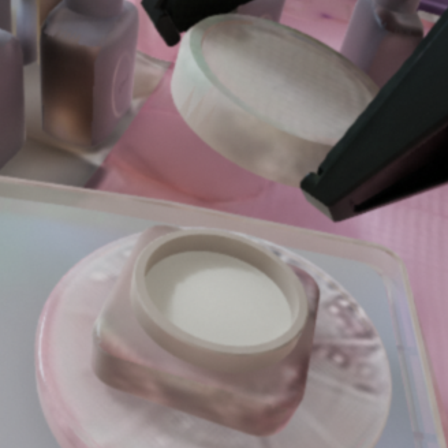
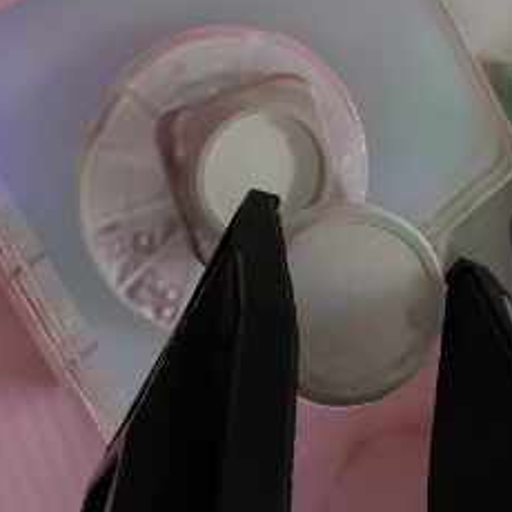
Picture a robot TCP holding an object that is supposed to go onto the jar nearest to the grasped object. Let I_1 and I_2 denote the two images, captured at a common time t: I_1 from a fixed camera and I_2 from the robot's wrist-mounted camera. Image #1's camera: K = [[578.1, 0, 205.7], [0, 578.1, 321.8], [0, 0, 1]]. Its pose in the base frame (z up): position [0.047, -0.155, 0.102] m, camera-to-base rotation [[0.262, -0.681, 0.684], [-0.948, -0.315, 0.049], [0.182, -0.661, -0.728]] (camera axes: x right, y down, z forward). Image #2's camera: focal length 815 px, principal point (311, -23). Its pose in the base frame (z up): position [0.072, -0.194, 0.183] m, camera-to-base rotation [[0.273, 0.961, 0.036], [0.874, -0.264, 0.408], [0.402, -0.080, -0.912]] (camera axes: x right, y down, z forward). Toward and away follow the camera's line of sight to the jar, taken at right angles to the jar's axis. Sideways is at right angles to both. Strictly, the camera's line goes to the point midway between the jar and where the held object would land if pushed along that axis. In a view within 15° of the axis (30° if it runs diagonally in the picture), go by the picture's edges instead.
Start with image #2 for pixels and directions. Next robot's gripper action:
Swing the object's rear end 4 deg toward the top of the picture and 7 deg to the far side, pivoting on its leading end. Move the object 12.1 mm toward the top of the picture and 13.3 mm to the near side. Then guide it straight on.
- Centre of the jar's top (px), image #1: (221, 285)
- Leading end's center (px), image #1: (274, 117)
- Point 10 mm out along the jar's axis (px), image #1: (237, 231)
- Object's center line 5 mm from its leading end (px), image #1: (288, 85)
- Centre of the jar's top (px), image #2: (267, 173)
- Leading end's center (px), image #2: (340, 296)
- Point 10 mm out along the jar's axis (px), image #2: (288, 182)
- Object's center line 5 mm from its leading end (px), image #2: (350, 306)
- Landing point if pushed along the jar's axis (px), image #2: (297, 268)
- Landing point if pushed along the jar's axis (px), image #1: (245, 215)
